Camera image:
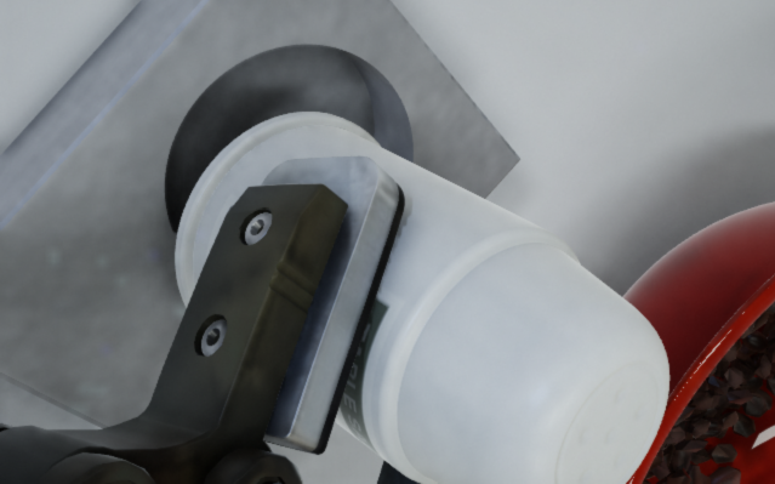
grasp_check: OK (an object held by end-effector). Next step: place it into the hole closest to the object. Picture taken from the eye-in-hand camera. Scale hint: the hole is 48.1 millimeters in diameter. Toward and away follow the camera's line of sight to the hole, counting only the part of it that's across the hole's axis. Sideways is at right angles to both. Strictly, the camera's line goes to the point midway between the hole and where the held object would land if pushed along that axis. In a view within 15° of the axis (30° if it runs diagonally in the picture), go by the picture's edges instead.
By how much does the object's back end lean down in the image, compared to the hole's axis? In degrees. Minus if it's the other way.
-9

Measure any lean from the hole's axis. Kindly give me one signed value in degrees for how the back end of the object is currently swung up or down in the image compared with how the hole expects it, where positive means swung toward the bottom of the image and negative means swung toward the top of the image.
-9°

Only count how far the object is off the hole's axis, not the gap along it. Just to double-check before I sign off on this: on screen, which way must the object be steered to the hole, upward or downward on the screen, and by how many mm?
Upward, 8.1 mm

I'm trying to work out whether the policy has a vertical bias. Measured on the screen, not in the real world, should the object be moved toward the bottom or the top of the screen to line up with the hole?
Top

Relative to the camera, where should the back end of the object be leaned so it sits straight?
Toward the camera
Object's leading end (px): (291, 235)
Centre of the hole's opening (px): (297, 177)
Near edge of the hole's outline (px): (209, 85)
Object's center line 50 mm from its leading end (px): (486, 358)
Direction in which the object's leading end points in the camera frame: [-0.61, -0.34, 0.71]
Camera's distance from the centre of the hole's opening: 15.6 cm
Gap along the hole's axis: 5.2 mm
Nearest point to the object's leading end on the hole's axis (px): (308, 187)
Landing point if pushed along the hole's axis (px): (281, 224)
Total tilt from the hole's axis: 10°
